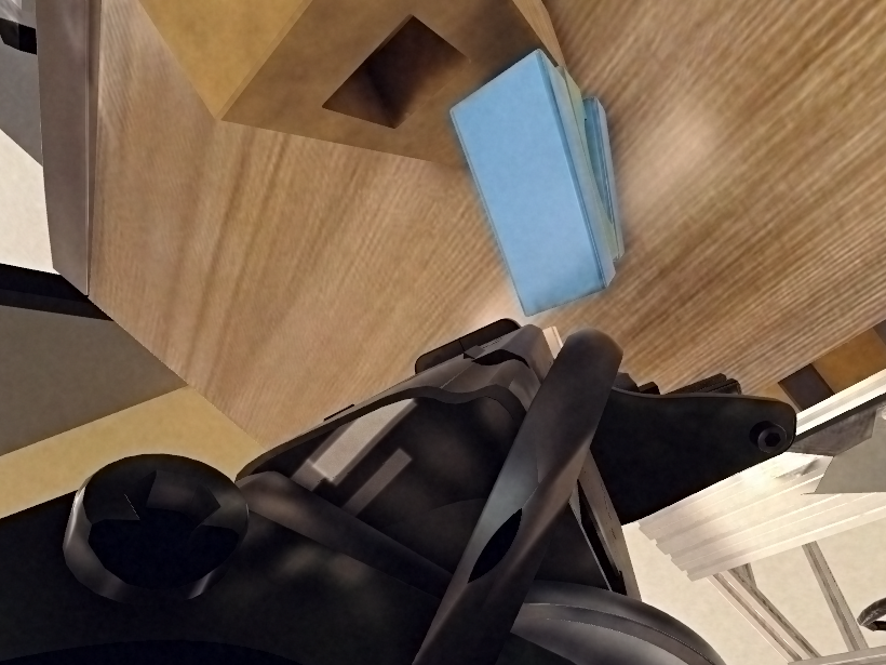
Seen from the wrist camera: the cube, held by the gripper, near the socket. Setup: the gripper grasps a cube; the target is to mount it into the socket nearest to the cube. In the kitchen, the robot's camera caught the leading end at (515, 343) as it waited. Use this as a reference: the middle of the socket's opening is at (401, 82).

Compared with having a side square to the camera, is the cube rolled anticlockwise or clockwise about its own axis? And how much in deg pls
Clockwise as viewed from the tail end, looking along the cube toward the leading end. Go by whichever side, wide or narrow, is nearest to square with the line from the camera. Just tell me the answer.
anticlockwise, 8.5 deg

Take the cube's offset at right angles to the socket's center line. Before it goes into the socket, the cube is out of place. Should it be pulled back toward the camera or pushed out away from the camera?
Pushed out

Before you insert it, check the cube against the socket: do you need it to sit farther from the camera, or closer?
Farther

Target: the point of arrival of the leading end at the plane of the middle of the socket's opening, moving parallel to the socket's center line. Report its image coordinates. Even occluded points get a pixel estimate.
(390, 83)

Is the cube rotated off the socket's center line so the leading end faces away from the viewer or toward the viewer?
away

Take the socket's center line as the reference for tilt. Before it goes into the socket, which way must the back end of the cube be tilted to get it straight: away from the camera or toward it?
The back end must be tilted 9.5° away from the camera.

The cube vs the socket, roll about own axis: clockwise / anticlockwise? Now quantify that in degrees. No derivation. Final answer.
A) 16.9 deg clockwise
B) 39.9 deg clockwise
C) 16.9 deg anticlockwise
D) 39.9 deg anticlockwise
A

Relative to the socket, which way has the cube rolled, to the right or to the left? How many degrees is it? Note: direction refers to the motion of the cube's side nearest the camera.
right, 16.9 deg
